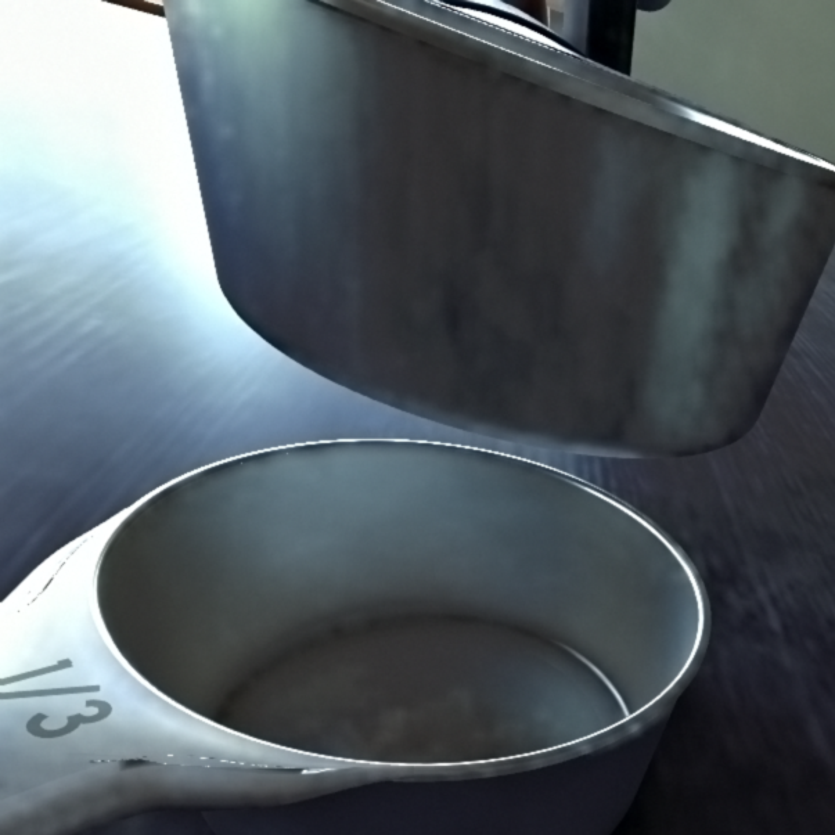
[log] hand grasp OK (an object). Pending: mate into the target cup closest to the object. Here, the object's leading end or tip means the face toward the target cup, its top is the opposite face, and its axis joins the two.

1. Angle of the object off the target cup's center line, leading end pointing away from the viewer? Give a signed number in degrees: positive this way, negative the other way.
-1
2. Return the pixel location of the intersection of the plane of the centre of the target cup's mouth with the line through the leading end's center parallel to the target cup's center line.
[506, 529]
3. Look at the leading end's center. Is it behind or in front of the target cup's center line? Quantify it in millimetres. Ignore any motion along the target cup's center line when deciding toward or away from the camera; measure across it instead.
9 mm behind
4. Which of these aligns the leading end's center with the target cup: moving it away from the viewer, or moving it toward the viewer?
Toward
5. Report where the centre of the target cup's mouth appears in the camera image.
[437, 564]
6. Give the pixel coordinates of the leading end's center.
[517, 346]
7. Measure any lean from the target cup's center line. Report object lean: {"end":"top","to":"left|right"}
{"end":"top","to":"right"}
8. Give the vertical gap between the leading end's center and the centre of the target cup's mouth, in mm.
23
